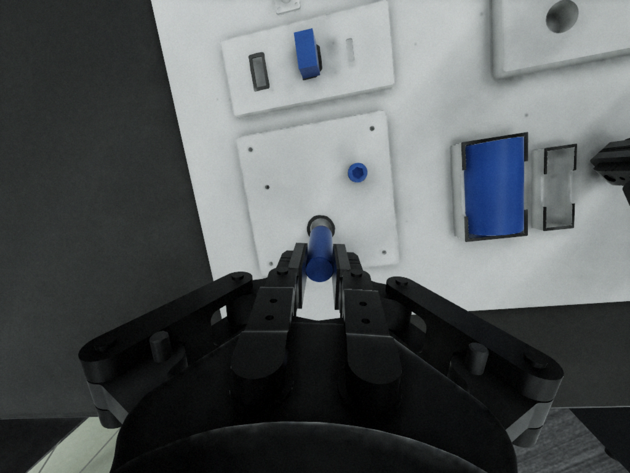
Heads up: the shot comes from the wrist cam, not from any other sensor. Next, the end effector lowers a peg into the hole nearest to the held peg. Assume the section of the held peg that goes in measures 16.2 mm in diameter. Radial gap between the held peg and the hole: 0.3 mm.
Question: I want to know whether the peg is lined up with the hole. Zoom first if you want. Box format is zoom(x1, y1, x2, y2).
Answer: zoom(280, 180, 380, 280)
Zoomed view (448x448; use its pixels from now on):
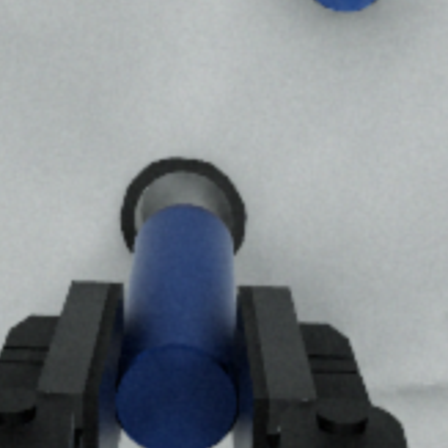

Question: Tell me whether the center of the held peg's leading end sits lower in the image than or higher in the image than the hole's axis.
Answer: lower

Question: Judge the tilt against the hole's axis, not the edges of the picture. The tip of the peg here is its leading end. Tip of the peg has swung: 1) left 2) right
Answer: 1

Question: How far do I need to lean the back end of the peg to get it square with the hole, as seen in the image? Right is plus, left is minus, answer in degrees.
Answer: -5°

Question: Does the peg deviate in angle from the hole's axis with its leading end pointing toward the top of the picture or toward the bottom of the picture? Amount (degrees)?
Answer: 11 deg up
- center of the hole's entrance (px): [183, 220]
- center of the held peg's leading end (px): [183, 249]
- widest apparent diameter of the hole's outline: 99 px
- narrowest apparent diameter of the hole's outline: 96 px
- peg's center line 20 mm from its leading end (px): [181, 300]
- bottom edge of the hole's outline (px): [183, 269]
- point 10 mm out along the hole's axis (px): [176, 231]
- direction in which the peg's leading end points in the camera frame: [0.04, -0.38, 0.92]

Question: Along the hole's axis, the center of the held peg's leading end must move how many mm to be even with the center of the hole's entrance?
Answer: Can't tell exactly when looking along the axis: roughly 5 to 26 mm. A side view would help.
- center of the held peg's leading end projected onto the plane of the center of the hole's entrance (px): [192, 234]
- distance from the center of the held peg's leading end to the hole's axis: 3 mm
